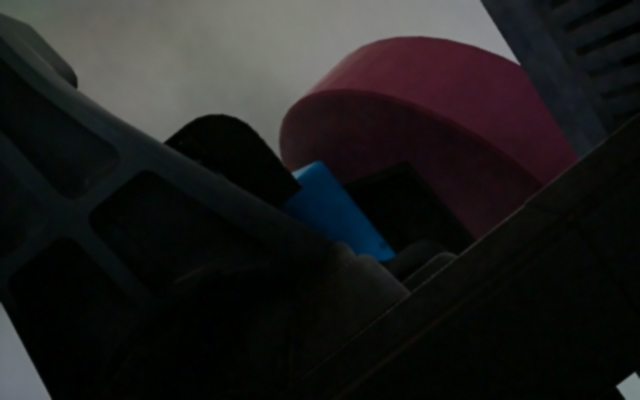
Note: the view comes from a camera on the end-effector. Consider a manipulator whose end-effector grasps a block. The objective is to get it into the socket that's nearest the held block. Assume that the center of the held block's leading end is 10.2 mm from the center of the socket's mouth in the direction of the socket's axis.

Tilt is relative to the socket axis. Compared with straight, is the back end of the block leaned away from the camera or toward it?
Away from the camera

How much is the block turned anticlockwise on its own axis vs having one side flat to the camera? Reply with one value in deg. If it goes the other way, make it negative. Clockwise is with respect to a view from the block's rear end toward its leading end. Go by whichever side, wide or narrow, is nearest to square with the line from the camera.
-13

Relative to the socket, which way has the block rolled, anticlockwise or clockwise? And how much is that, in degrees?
0°

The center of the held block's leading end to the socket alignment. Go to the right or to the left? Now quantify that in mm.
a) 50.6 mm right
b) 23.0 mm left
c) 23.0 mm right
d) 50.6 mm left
c

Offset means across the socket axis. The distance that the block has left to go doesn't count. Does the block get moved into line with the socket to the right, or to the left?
right

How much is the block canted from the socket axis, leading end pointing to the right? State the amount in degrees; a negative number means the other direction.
7

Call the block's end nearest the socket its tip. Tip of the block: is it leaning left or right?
Right.
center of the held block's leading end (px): (343, 222)
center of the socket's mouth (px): (412, 240)
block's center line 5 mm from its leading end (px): (333, 231)
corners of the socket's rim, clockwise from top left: (330, 198), (407, 169), (514, 293), (415, 289)
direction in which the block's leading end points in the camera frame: [0.72, -0.64, 0.27]
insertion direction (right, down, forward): [0.62, -0.68, 0.40]
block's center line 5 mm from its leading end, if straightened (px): (335, 232)
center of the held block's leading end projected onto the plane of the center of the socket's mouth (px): (359, 203)
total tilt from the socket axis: 10°
